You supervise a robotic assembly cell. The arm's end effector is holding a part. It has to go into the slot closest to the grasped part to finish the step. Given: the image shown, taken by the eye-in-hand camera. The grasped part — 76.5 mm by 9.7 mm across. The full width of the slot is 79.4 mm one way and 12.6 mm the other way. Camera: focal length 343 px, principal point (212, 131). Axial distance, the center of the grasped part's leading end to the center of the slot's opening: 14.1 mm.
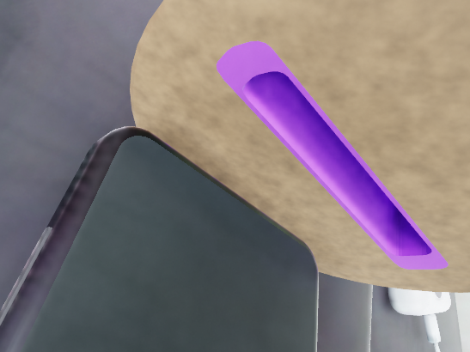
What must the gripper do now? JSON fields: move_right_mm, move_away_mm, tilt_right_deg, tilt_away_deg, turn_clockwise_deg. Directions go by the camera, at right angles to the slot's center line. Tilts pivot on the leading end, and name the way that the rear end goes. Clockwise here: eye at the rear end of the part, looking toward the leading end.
{"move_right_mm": 28.8, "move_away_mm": -1.6, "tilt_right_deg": -8, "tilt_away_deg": -3, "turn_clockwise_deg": 0}
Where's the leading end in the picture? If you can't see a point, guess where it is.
(228, 195)
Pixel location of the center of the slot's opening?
(346, 179)
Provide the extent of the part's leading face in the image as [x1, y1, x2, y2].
[123, 122, 306, 245]
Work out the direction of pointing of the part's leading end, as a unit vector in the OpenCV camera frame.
[0.21, -0.76, 0.61]
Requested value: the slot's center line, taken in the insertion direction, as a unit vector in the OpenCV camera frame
[0.34, -0.71, 0.62]
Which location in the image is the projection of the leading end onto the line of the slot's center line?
(341, 225)
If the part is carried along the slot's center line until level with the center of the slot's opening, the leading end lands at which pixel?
(244, 156)
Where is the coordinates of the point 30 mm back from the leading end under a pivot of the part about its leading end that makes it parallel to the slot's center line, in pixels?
(185, 310)
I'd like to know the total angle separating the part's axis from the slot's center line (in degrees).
8°
